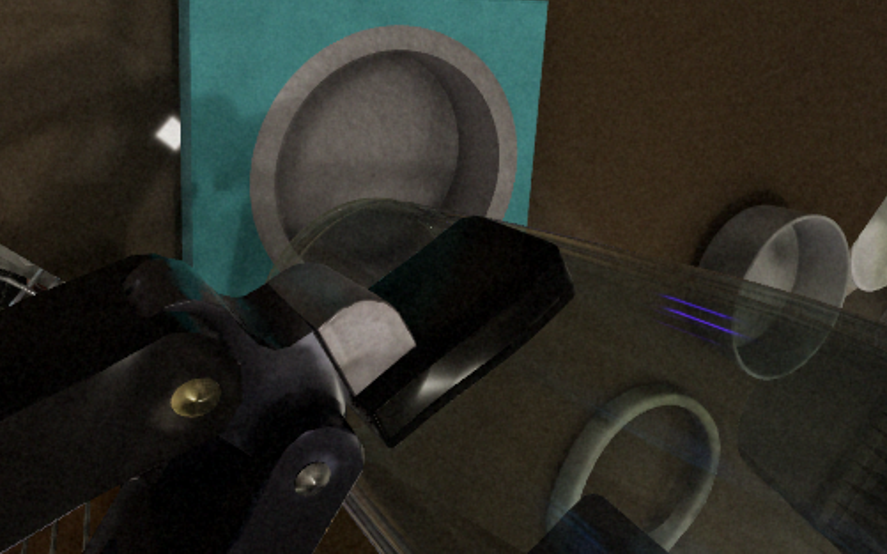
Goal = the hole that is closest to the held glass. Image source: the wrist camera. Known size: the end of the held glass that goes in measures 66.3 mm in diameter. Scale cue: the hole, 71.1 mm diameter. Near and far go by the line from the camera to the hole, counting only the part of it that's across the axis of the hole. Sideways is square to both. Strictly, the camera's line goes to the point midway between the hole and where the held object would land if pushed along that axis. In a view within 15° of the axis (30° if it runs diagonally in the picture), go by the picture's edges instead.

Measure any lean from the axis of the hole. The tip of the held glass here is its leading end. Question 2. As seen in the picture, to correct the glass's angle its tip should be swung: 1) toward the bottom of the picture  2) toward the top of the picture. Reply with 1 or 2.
2

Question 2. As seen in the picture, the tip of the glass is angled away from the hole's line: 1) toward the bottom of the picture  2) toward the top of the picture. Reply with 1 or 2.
1

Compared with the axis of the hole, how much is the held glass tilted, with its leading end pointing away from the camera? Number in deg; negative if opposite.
-3

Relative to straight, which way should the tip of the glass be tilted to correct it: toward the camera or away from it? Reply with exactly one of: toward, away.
away
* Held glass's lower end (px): (363, 316)
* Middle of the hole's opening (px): (395, 174)
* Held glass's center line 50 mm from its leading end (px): (505, 404)
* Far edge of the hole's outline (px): (468, 243)
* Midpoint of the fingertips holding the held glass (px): (609, 385)
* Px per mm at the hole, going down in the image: 3.5
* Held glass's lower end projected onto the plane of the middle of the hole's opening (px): (343, 292)
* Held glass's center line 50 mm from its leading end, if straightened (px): (467, 442)
